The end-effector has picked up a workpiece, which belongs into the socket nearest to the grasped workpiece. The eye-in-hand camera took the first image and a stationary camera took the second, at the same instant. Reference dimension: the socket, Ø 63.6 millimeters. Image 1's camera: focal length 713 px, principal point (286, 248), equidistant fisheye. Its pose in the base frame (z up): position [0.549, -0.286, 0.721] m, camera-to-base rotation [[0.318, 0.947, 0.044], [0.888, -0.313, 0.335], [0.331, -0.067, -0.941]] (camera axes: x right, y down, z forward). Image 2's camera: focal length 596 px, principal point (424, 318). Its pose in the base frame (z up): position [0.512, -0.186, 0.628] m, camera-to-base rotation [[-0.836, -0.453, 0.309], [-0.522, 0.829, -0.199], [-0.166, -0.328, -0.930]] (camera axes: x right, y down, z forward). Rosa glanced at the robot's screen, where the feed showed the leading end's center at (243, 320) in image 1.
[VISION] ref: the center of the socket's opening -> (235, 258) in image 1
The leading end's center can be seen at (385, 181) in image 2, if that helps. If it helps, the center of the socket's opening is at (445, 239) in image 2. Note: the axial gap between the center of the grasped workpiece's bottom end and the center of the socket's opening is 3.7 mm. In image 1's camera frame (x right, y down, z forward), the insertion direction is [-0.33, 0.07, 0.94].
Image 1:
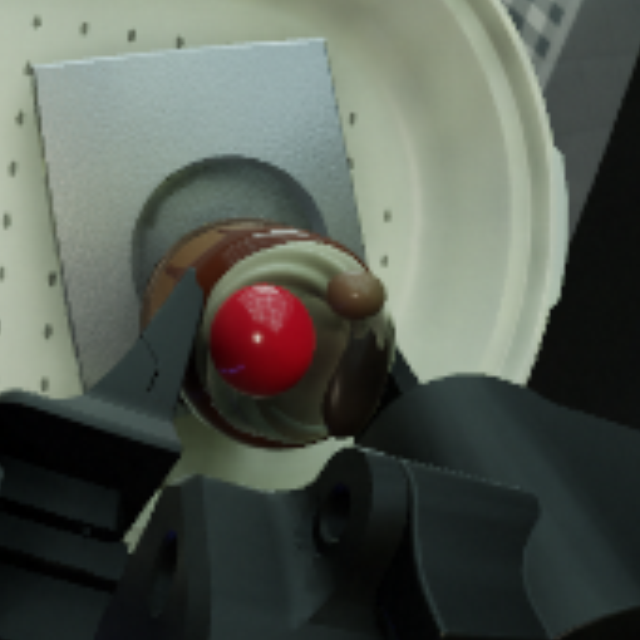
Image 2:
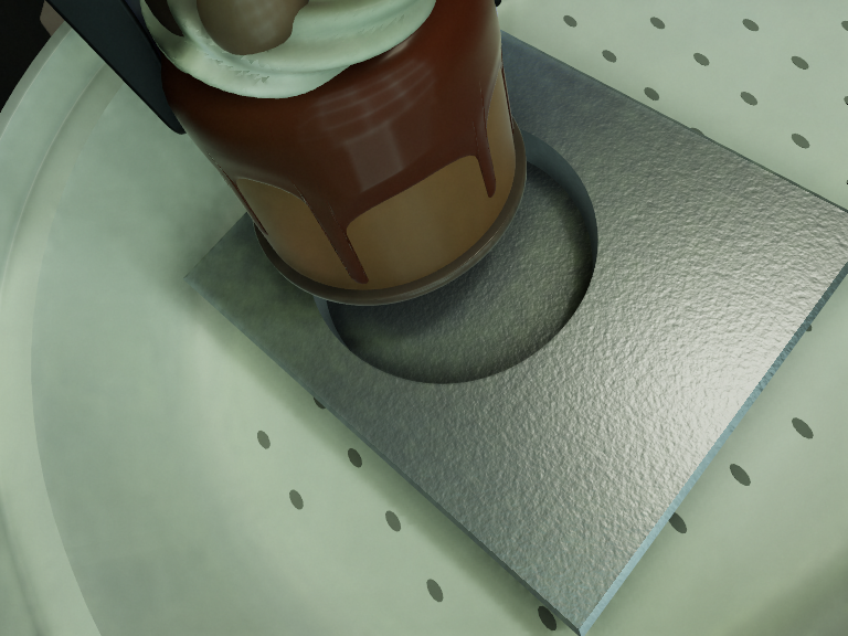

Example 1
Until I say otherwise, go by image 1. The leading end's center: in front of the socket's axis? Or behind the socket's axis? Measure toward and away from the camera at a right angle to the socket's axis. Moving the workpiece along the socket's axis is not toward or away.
Behind
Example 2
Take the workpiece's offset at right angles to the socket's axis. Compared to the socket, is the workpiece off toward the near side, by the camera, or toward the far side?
Toward the far side, 1 mm.
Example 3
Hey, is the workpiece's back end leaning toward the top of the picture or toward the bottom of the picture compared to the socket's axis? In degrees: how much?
5° down
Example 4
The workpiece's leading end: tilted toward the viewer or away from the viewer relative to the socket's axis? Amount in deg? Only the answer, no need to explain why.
2° away
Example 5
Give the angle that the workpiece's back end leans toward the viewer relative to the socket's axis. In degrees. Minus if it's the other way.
2
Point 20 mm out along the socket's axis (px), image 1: (254, 254)
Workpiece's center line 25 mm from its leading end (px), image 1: (266, 330)
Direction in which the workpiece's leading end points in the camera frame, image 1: [-0.30, -0.02, 0.95]
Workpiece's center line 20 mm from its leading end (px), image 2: (359, 118)
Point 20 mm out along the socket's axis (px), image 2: (431, 191)
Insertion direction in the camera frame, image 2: [0.17, 0.33, 0.93]
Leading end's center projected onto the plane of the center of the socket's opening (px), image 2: (389, 190)
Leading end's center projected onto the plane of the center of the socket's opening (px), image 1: (240, 319)
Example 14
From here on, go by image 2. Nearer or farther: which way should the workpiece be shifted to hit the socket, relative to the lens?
Nearer
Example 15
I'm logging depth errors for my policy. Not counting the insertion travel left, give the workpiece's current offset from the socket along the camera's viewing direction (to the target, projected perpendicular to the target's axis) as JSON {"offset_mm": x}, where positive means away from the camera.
{"offset_mm": 17}
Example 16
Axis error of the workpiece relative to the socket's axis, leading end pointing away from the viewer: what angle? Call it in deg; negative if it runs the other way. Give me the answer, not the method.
-5
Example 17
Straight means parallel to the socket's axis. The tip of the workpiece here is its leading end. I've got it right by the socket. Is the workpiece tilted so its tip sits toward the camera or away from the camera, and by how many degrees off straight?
Tip toward the camera, 5°
